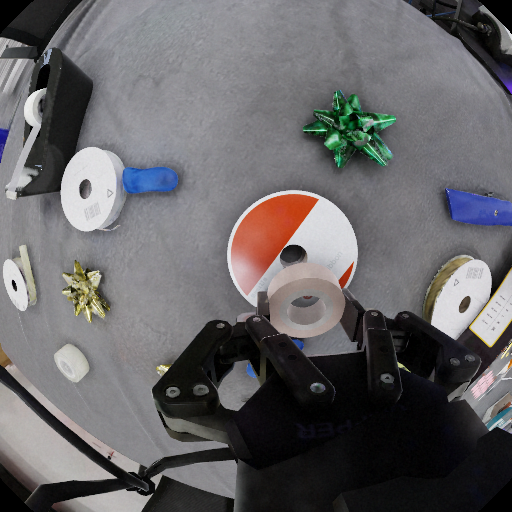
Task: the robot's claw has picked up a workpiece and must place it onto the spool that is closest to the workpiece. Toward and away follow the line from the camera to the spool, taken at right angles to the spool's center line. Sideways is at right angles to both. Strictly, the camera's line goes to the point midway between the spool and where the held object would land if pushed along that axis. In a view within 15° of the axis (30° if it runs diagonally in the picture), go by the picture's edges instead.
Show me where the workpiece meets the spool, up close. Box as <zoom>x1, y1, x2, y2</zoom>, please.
<zoom>170, 120, 440, 390</zoom>
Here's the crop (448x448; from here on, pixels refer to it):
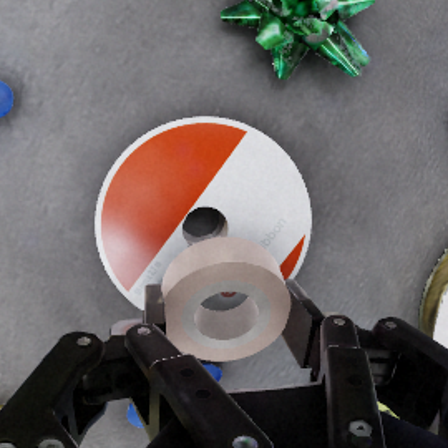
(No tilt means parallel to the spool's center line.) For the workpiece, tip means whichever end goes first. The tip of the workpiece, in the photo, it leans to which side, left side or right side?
right
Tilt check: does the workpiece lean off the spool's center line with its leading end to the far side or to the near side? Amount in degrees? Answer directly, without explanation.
Near side, 14°
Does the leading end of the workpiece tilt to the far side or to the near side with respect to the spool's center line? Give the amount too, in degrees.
Near side, 14°
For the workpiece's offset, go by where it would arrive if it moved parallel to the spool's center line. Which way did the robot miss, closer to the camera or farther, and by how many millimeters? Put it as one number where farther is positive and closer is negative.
+25 mm
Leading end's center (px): (222, 288)
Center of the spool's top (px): (205, 229)
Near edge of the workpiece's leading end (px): (204, 239)
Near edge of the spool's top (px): (167, 122)
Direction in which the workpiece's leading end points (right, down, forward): [0.07, -0.47, 0.88]
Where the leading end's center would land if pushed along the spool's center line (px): (219, 280)
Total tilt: 14°
